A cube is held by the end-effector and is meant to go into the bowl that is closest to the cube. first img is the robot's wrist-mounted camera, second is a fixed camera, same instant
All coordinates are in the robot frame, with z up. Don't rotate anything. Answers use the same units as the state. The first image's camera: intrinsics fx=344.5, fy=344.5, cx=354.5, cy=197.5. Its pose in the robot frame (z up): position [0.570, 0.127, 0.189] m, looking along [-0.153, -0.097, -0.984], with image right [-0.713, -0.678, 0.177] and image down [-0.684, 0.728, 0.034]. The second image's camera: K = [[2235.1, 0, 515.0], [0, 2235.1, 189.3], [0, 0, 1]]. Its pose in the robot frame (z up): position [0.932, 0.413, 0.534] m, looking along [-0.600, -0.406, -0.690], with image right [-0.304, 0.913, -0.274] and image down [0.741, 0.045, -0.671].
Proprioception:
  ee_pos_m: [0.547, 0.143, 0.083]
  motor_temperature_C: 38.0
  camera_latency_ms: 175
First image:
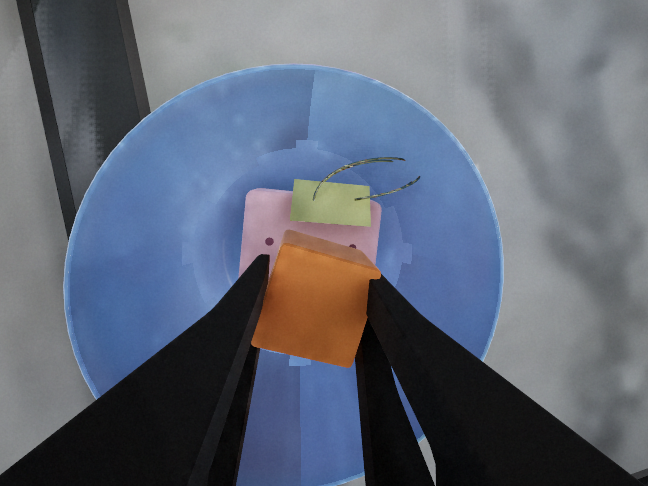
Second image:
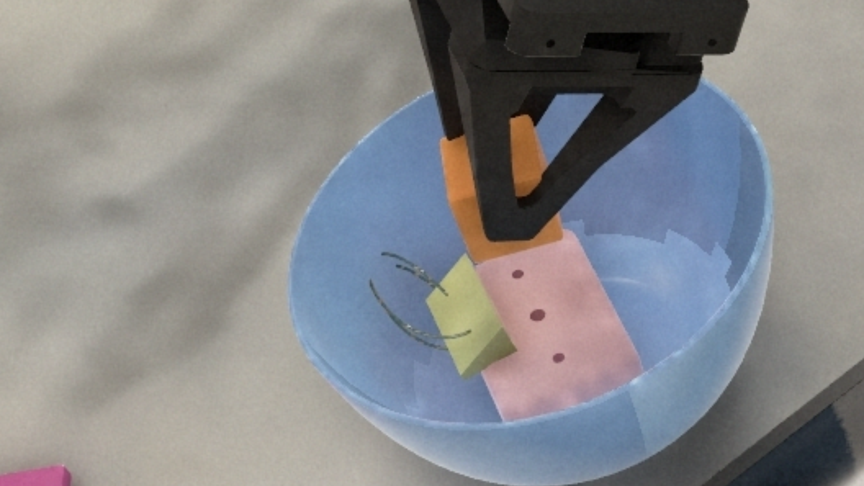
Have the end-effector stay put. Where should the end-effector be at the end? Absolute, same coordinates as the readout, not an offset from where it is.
[0.547, 0.143, 0.083]
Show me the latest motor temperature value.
38.0 C
